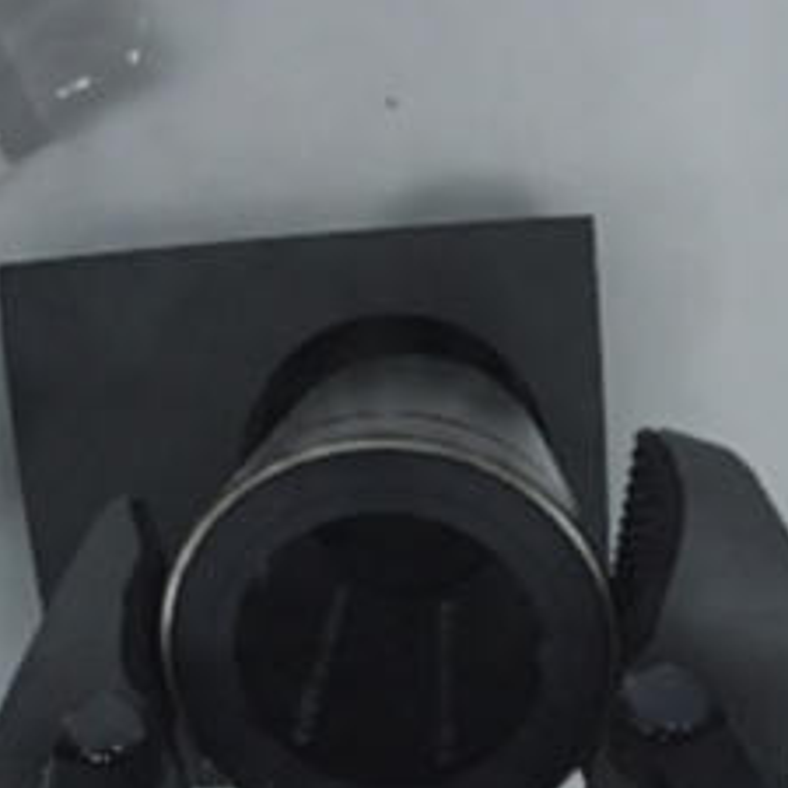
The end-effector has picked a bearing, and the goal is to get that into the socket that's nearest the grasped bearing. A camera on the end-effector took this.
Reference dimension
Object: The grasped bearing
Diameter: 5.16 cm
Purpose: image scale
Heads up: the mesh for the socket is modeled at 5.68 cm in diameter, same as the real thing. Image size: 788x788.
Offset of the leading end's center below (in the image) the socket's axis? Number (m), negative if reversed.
0.004
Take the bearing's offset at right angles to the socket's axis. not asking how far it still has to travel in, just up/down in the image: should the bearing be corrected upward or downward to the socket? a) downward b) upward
b
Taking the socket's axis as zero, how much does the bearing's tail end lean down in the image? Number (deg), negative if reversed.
1
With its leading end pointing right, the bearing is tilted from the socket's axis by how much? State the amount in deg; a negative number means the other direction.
4
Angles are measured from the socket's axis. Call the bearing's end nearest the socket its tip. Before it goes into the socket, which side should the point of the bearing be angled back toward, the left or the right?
It should be angled back toward the left.
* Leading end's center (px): (409, 496)
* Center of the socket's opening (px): (395, 470)
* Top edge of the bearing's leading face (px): (408, 353)
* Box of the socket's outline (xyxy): [240, 313, 550, 615]
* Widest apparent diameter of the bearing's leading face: 286 px
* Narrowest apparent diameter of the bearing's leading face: 274 px
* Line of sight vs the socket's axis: 13°
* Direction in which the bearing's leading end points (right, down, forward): [0.00, -0.12, 0.99]
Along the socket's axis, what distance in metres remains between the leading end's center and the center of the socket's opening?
Unclear from nearly end-on: about 0.000 to 0.018 m. A look from the side would help.
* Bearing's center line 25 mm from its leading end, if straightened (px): (415, 537)
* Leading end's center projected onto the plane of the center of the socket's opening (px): (408, 492)
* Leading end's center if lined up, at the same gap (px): (396, 474)
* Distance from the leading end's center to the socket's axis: 0.005 m
